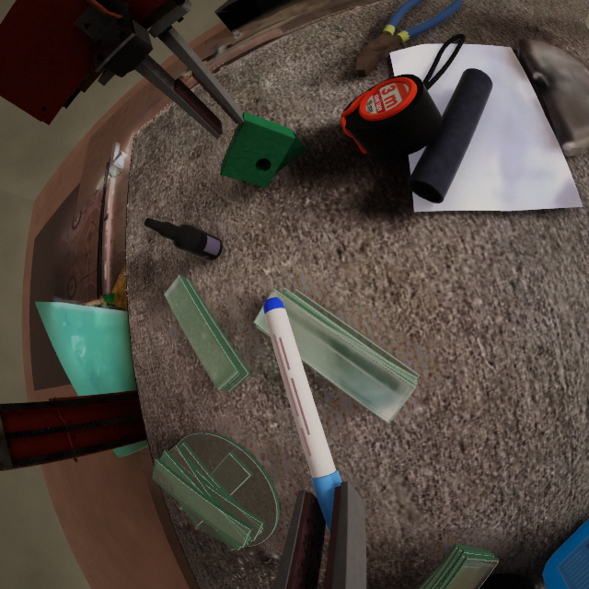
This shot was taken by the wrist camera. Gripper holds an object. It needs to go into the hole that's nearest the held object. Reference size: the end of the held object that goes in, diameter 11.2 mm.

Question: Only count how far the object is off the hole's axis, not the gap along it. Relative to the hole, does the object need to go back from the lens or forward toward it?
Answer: Back from the lens, 3.6 mm.
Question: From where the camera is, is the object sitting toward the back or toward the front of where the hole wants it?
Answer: front
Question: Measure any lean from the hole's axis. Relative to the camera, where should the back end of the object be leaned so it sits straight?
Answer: Toward the camera
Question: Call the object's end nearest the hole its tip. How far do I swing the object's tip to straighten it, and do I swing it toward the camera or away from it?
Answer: 9°, away from the camera
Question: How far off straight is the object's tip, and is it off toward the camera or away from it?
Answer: 9°, toward the camera
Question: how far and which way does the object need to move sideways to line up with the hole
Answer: 6.3 mm right
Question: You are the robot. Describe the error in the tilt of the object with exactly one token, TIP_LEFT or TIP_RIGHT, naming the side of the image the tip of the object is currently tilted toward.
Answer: TIP_LEFT
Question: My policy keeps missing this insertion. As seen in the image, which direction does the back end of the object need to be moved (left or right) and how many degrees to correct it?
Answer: Left, 8 degrees
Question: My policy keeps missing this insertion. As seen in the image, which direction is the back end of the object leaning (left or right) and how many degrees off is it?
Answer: Right, 8 degrees
